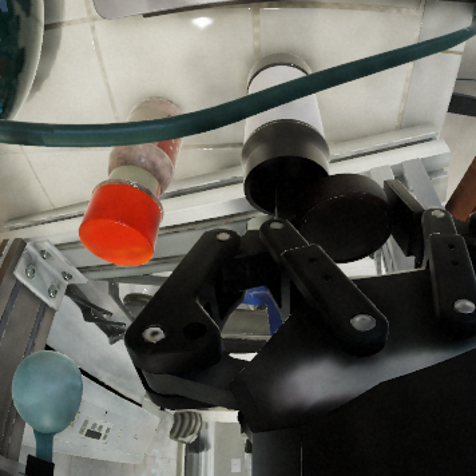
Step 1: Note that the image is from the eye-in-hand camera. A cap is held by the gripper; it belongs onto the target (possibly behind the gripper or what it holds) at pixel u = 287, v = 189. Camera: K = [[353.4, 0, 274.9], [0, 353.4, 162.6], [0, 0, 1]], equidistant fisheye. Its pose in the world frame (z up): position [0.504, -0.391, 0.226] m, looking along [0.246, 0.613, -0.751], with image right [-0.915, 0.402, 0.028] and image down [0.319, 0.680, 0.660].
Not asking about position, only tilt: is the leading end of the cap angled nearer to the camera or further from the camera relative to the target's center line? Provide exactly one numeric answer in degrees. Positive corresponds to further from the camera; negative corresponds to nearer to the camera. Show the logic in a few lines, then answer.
Leading end at [340, 211]
10 mm back along its center line: [344, 226]
If it were straight, that would be at [344, 228]
The difference has a component of 1.7 px nearer to the camera
At about 1.34 px/mm, that's 1.7 / 1.34 = 1.3 mm
Its tail end leans asin(1.3 / 10) = 7° that way, so its leading end points further from the camera
Final answer: 7
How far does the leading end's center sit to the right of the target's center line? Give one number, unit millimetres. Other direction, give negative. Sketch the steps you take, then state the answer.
Leading end at [340, 211], target at [287, 189]
Gap along the axis ≈ 6.3 mm
Pushed straight on, it lands at [338, 201]
Its miss has a component of 48.9 px to the right
Scale that way ≈ 2.14 px/mm
Offset = 48.9 / 2.14 = 22.9 mm
Final answer: 22.9
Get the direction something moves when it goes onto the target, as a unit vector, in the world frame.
[0.00, 0.00, -1.00]
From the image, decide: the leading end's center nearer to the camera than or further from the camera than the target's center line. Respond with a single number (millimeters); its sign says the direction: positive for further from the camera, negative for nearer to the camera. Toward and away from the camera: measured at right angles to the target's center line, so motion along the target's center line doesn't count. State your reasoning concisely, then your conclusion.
Leading end at [340, 211], target at [287, 189]
Gap along the axis ≈ 6.3 mm
Pushed straight on, it lands at [338, 201]
Its miss has a component of 19.5 px further from the camera
Scale that way ≈ 1.45 px/mm
Offset = 19.5 / 1.45 = 13.4 mm
Final answer: 13.4
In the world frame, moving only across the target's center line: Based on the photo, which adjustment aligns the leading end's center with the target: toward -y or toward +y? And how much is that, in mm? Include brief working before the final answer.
Move to the right ≈ -22.8 mm, along [-0.97, 0.24, 0.00]
Move further from the camera ≈ -13.4 mm, along [0.24, 0.97, 0.00]
y: -22.8 × 0.24 + -13.4 × 0.97 = -18.5 mm
Final answer: -y, 18.5 mm
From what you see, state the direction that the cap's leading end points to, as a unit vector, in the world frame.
[0.04, 0.12, -0.99]
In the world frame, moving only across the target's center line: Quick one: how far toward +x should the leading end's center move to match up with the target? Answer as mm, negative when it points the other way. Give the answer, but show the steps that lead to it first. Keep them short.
Move to the right ≈ -22.8 mm, along [-0.97, 0.24, 0.00]
Move further from the camera ≈ -13.4 mm, along [0.24, 0.97, 0.00]
x: -22.8 × -0.97 + -13.4 × 0.24 = 18.9 mm
Final answer: 18.9
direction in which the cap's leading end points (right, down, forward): [-0.01, -0.56, 0.83]
